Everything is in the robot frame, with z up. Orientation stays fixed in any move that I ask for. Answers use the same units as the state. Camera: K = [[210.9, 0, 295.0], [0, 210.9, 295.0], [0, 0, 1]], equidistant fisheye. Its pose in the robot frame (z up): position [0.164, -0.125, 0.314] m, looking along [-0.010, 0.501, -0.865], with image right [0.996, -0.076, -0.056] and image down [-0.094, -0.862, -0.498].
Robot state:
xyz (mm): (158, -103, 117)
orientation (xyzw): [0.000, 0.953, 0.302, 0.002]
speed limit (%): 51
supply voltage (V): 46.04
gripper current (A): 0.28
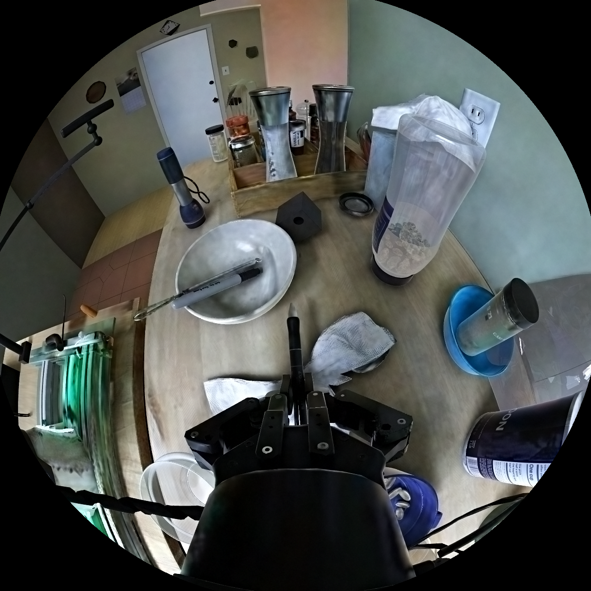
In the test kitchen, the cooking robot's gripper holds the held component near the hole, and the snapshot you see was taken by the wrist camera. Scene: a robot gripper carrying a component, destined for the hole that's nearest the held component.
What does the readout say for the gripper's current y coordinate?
-103
